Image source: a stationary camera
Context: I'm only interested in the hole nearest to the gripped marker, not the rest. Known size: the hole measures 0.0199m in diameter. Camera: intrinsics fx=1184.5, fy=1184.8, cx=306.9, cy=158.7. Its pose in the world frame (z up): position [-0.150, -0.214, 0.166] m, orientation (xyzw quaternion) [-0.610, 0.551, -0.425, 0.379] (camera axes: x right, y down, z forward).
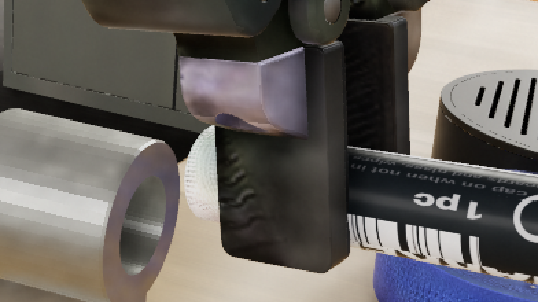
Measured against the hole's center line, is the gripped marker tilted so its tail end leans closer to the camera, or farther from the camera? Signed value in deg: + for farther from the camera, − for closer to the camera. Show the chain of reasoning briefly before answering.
If it were straight, the gripped marker would be seen about 70° from end-on
It's seen about 55° from end-on
Its tail end leans 70 - 55 = 15° closer to the camera, so its leading end points farther from the camera
=> -15
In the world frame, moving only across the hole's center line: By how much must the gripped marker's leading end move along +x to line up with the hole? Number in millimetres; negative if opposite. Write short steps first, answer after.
Move down in the image ≈ 12.9 mm, along [-0.40, 0.13, -0.91]
Move farther from the camera ≈ 8.5 mm, along [0.87, -0.27, -0.42]
x: 12.9 × -0.4 + 8.5 × 0.87 = 2.2 mm
=> 2.2
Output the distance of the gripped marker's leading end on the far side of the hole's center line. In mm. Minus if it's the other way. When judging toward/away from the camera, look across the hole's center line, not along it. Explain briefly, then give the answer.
Leading end at (212, 172), hole at (143, 225)
Gap along the axis ≈ 14.6 mm
Pushed straight in, it lands at (142, 156)
Its miss has a component of 17.6 px closer to the camera
Scale that way ≈ 2.07 px/mm
Offset = 17.6 / 2.07 = 8.5 mm
=> -8.5
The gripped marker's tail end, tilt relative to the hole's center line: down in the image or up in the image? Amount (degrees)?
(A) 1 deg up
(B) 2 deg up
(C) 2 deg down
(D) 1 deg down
B
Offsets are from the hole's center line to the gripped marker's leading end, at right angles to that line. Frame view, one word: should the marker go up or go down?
down
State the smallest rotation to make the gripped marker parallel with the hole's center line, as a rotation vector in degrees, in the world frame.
[8, -2, 12]
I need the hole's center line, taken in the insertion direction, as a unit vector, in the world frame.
[0.30, 0.95, 0.00]
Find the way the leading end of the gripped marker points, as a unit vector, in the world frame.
[0.49, 0.86, -0.14]
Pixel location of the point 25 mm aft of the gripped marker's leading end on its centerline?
(328, 192)
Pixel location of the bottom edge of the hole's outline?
(131, 275)
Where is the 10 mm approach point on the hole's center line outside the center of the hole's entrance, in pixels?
(190, 236)
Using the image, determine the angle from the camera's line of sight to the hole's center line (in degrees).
67
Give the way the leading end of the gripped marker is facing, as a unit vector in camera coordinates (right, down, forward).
[-0.85, -0.14, 0.50]
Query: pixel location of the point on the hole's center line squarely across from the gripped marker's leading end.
(211, 242)
